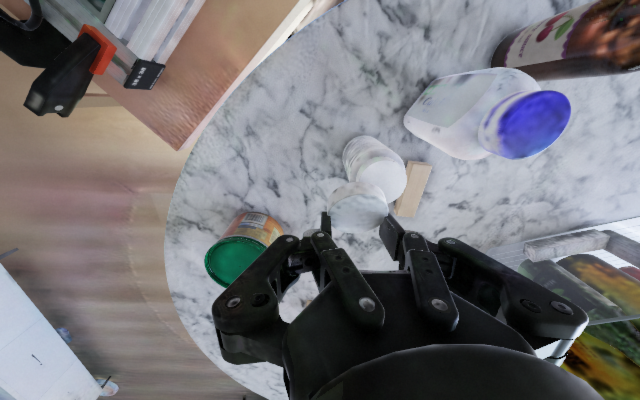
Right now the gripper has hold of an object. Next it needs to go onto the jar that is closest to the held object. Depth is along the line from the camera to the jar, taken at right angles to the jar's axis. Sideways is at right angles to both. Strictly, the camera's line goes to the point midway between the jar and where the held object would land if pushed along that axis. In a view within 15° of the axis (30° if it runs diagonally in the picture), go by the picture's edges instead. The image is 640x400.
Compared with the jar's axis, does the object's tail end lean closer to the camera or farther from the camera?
farther
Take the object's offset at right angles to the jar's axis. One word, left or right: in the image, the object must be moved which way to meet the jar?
right
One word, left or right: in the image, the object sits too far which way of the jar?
left
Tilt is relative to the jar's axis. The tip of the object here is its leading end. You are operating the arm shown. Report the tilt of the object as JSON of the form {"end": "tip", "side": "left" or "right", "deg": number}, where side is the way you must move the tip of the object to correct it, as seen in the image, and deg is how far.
{"end": "tip", "side": "left", "deg": 9}
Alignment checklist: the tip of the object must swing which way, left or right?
left
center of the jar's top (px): (382, 183)
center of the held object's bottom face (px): (355, 203)
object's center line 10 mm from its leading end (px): (357, 212)
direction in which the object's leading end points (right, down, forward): [0.00, -0.70, 0.72]
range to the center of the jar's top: 18.1 cm
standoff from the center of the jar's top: 13.8 mm
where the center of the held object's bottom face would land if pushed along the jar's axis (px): (353, 196)
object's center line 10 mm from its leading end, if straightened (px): (357, 209)
